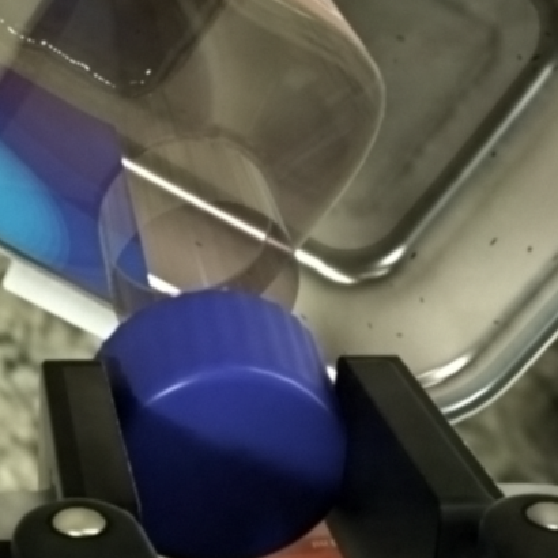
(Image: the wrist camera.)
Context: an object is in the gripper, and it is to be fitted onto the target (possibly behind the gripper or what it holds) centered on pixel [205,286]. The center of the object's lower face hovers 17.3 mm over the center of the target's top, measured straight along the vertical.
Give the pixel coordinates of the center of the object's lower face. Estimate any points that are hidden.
(204, 394)
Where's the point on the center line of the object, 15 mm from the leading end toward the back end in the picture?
(223, 466)
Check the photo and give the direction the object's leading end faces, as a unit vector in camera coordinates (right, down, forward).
[-0.01, -0.52, 0.85]
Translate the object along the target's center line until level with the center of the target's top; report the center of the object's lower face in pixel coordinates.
(187, 326)
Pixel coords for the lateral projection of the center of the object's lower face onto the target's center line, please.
(224, 352)
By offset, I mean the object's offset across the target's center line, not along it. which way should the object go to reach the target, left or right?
right
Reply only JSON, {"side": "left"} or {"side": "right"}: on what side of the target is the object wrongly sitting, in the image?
{"side": "left"}
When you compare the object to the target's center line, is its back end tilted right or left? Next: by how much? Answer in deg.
0 degrees
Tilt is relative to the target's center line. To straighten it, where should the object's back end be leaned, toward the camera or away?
It should be leaned toward the camera.
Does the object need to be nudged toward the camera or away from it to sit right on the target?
Toward it
